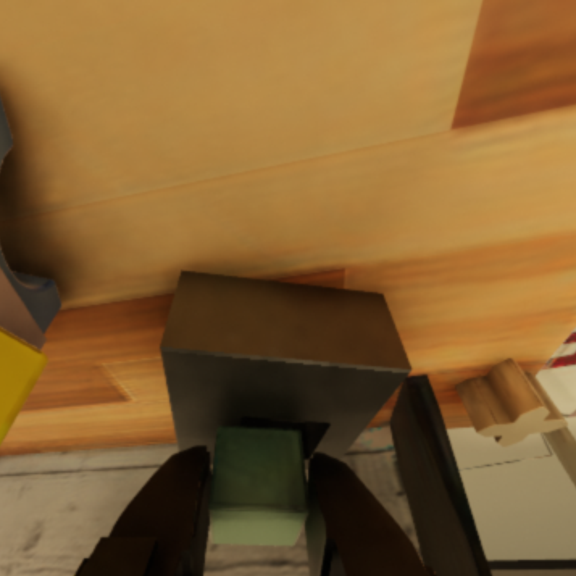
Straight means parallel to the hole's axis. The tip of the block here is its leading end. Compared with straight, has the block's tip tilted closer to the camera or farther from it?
Farther from the camera.

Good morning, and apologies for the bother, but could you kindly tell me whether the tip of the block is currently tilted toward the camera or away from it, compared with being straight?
Away

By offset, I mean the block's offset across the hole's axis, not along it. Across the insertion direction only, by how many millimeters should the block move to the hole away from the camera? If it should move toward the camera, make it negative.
-2.8 mm

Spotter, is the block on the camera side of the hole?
No

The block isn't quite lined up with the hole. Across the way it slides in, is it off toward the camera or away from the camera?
away

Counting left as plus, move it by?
-8.6 mm

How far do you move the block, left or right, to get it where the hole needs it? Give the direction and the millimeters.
8.6 mm right

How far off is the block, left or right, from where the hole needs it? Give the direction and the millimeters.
8.6 mm left
